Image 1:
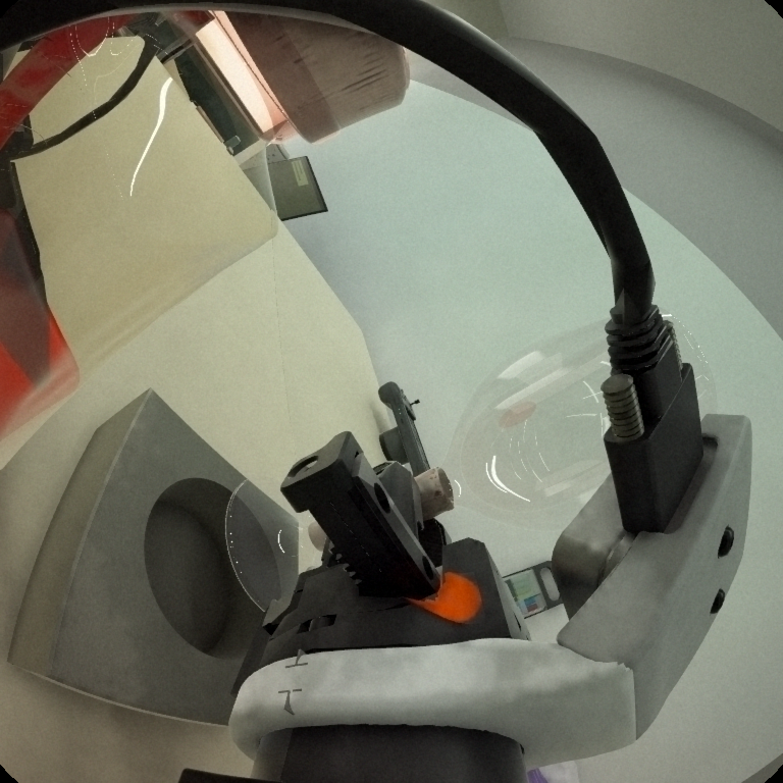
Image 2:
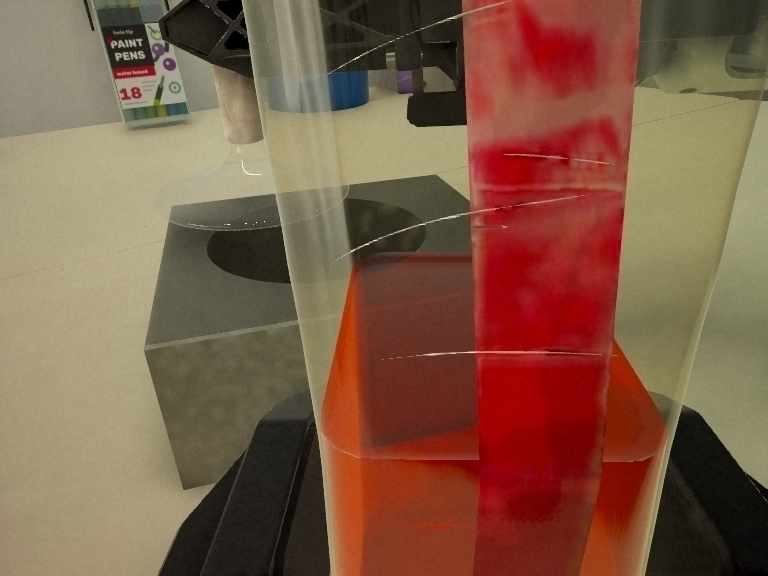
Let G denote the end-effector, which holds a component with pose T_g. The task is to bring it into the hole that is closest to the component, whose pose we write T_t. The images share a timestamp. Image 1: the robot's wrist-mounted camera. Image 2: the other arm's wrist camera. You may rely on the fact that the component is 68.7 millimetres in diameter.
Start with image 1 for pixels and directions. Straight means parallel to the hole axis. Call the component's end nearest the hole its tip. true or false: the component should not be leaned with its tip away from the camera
true
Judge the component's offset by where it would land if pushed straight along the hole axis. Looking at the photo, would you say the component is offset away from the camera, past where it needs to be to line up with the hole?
Yes
